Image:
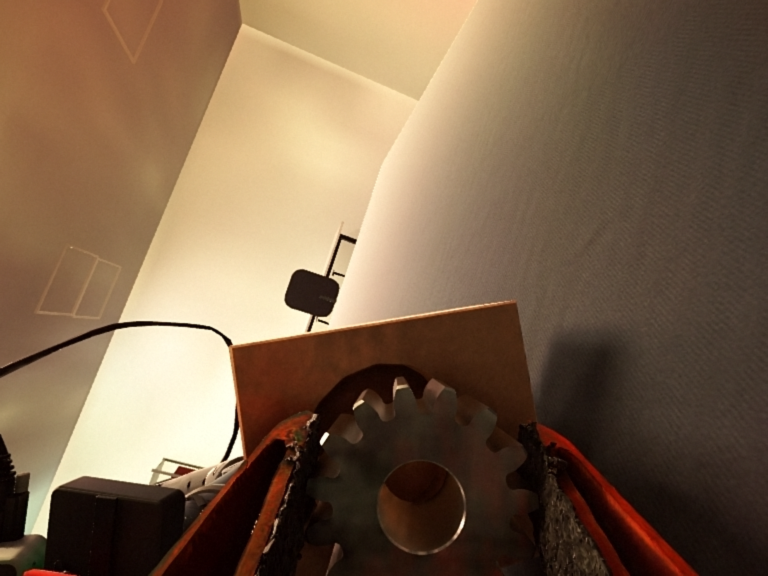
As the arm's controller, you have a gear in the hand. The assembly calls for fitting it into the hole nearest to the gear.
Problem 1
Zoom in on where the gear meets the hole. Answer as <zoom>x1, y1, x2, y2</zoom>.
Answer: <zoom>280, 246, 610, 576</zoom>
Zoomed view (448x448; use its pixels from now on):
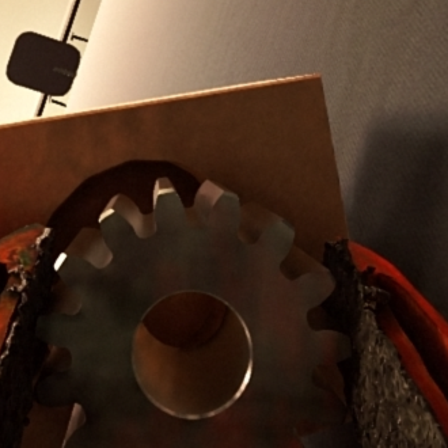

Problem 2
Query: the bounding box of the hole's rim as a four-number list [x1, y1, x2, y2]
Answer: [31, 160, 256, 399]

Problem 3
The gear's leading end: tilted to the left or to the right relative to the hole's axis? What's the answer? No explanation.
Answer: right

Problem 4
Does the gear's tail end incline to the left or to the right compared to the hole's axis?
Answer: left

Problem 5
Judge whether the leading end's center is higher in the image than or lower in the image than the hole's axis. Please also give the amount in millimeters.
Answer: lower, 2.3 mm

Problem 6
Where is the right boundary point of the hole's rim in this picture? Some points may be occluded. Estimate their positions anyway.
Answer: (256, 269)

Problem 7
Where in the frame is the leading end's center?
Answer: (181, 300)

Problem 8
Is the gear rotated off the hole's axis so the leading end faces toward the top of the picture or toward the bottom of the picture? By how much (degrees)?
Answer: down, 2°

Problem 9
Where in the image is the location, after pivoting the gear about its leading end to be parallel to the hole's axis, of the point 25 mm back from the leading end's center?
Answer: (237, 359)

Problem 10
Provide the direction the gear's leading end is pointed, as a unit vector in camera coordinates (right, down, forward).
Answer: [0.02, 0.14, 0.99]

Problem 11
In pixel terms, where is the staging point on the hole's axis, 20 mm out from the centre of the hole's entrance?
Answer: (180, 311)

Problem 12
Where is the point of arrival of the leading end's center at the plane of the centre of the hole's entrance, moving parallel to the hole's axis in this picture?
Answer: (169, 287)
